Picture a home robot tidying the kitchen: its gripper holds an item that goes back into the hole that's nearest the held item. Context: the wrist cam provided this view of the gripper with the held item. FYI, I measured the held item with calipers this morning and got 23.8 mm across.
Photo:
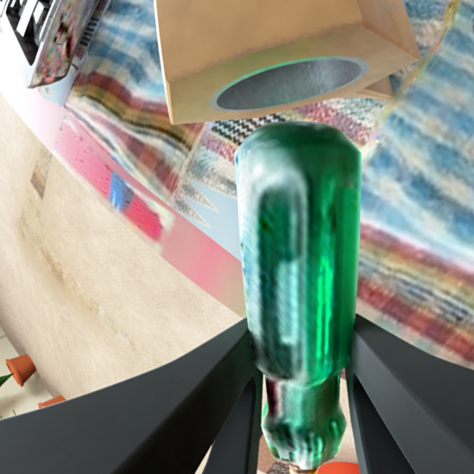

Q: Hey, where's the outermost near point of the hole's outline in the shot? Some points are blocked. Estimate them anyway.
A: (284,65)

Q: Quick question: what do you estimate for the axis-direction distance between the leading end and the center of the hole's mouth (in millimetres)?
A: 7 mm

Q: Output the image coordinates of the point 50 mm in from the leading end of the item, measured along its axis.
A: (300,361)

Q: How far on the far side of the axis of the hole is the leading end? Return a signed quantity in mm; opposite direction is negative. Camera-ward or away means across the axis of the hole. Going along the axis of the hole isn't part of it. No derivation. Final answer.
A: 2

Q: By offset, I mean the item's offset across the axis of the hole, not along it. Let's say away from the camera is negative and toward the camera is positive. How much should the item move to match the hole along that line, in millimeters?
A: +2 mm

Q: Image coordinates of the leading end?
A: (297,125)

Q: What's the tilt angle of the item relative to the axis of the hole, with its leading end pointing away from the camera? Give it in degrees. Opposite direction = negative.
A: 0.8

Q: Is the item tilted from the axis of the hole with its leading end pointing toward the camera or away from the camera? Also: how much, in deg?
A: away, 0.8 degrees

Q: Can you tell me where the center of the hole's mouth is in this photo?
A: (289,87)

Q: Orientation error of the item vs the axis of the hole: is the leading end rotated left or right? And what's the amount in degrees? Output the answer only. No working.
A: right, 13.3 degrees

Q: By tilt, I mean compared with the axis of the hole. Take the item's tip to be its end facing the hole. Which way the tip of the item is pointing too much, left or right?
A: It points too much to the right.

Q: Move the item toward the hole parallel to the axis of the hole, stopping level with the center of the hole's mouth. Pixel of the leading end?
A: (288,89)
